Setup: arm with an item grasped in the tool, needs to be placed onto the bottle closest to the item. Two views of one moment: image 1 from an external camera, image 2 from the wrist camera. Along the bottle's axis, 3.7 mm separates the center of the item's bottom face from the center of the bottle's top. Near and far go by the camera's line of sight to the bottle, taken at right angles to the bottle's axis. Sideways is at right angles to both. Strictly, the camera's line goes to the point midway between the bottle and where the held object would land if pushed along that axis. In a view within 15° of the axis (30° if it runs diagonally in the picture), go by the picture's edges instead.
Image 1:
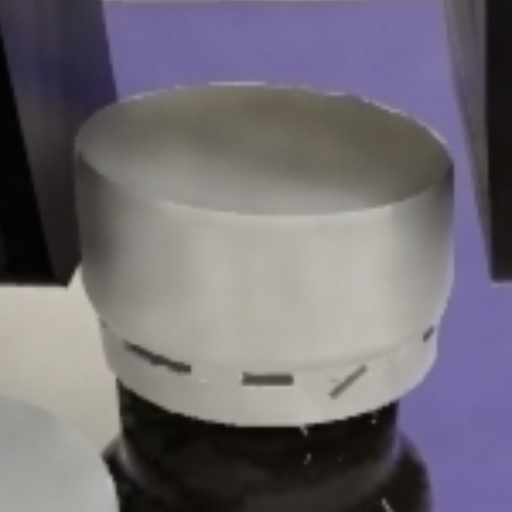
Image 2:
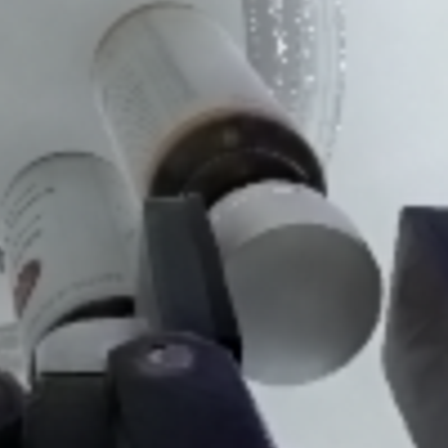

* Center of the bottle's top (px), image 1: x=262, y=372
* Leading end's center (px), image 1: x=275, y=339
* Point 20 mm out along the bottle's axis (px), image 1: x=255, y=79
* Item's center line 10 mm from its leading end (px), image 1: x=272, y=195
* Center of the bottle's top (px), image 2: x=253, y=233
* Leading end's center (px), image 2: x=267, y=259
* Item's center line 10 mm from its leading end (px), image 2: x=287, y=294
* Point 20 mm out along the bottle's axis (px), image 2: x=293, y=303
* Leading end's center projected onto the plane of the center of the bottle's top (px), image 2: x=261, y=247
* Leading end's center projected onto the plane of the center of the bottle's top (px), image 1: x=276, y=388
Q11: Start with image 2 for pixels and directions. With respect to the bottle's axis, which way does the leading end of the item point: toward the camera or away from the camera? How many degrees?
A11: 0 deg
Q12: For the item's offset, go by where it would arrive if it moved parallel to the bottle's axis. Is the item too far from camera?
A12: Yes
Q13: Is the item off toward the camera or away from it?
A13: away
